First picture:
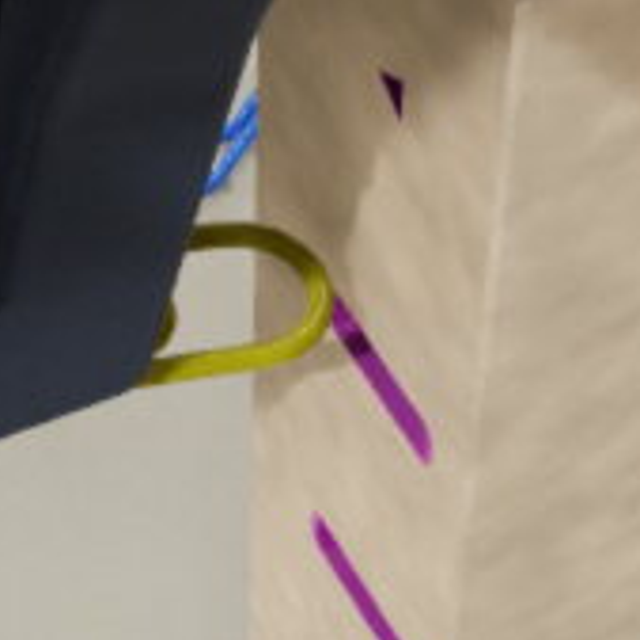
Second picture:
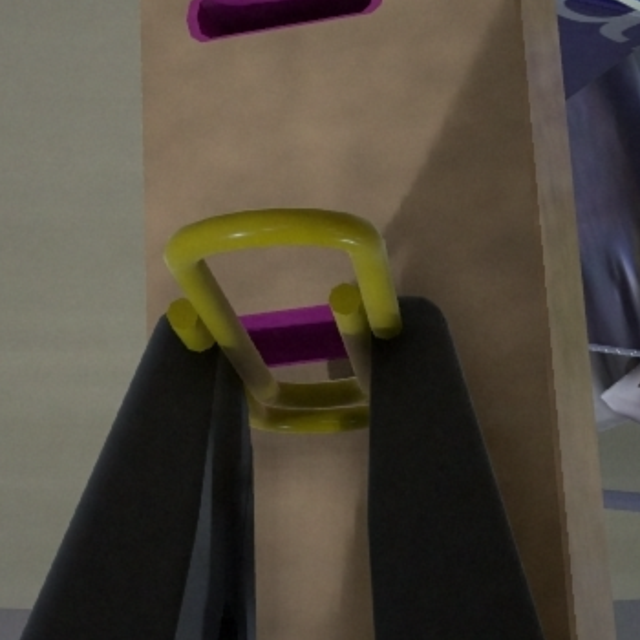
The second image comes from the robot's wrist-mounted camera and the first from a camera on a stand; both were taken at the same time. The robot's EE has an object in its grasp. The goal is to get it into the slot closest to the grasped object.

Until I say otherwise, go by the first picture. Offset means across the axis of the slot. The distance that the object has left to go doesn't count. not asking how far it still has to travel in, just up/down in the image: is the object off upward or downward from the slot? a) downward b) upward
b
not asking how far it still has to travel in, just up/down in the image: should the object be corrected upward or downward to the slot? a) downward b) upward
a
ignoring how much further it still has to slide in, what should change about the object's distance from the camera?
make it farther
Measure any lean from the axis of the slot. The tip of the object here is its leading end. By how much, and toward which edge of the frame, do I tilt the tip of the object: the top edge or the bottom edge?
12° toward the top edge
